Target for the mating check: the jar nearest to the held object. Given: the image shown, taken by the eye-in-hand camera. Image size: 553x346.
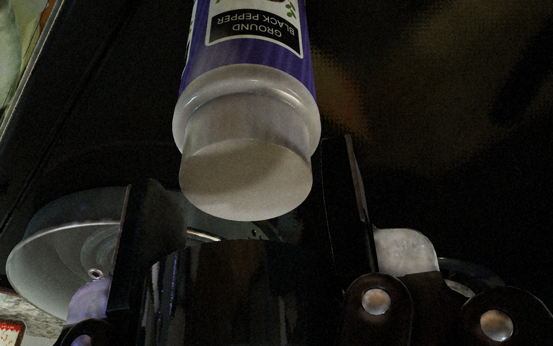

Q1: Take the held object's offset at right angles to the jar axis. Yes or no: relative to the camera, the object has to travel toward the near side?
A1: No

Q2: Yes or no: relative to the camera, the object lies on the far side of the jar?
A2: No

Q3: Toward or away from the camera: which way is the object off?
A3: Toward the camera
